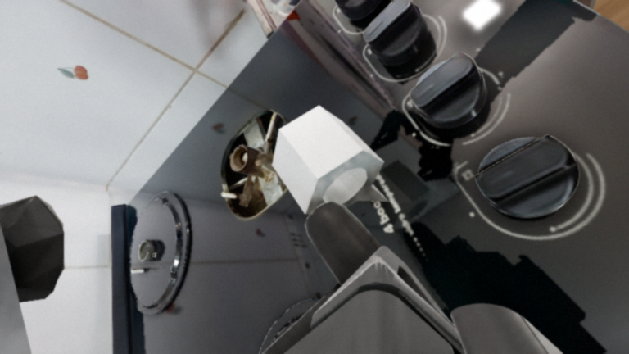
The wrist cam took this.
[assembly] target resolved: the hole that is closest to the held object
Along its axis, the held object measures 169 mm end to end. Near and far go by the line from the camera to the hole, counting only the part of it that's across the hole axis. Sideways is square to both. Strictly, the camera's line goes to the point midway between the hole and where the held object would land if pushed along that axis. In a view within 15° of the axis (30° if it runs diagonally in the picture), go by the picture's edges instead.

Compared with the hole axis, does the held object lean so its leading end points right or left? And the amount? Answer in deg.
left, 2 deg

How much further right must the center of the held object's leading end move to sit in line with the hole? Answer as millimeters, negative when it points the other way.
19.1

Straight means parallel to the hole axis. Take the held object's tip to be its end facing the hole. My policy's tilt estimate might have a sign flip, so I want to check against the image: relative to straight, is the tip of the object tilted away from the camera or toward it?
The tip is tilted toward the camera.

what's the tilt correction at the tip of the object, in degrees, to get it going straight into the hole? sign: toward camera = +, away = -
-11°
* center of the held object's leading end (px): (318, 210)
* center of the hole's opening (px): (345, 187)
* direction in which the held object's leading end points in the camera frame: [-0.59, -0.71, 0.38]
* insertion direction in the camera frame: [-0.51, -0.66, 0.55]
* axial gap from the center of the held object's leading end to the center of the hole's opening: 3.9 mm
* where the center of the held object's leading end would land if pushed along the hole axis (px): (314, 205)
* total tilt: 11 deg
